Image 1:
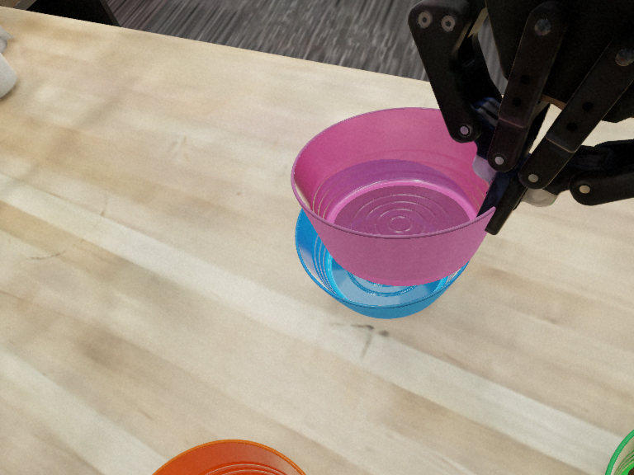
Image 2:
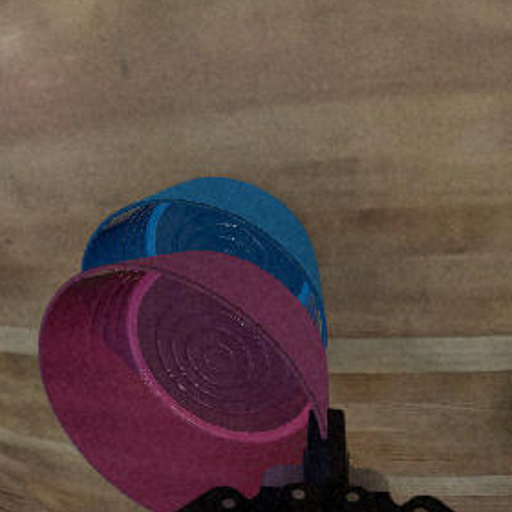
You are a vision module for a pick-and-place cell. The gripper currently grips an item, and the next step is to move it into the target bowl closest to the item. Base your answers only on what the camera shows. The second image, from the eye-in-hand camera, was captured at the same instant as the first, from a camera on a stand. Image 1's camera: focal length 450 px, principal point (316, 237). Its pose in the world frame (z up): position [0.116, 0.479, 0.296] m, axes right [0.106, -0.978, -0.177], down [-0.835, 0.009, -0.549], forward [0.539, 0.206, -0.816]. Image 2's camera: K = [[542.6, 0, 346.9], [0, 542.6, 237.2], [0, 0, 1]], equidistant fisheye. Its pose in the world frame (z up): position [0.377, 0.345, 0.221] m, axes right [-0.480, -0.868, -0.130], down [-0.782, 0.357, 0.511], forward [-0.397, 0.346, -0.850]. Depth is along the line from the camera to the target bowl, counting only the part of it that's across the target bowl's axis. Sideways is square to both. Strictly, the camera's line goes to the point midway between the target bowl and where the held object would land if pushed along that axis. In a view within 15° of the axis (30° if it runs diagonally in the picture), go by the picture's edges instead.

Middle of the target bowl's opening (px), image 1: (383, 225)
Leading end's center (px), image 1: (400, 228)
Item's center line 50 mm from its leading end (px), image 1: (398, 161)
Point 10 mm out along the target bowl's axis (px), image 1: (382, 216)
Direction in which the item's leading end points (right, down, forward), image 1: [0.14, 0.72, 0.68]
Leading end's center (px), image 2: (221, 353)
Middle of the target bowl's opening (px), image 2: (196, 319)
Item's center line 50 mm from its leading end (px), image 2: (164, 423)
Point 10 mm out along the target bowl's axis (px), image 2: (188, 334)
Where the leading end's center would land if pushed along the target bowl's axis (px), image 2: (231, 332)
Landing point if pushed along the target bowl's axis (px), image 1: (400, 240)
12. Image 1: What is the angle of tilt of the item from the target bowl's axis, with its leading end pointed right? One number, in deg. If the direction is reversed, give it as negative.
-2
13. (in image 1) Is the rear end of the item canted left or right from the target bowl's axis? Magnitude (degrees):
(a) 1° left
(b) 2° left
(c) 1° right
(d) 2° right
d
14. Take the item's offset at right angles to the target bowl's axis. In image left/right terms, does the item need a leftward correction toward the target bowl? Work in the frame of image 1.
Yes
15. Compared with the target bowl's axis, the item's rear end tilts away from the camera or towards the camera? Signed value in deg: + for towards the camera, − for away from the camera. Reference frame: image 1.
-12
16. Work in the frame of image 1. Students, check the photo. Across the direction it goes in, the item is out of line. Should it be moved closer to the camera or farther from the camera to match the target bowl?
Farther
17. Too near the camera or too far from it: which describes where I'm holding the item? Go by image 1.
Too near the camera.
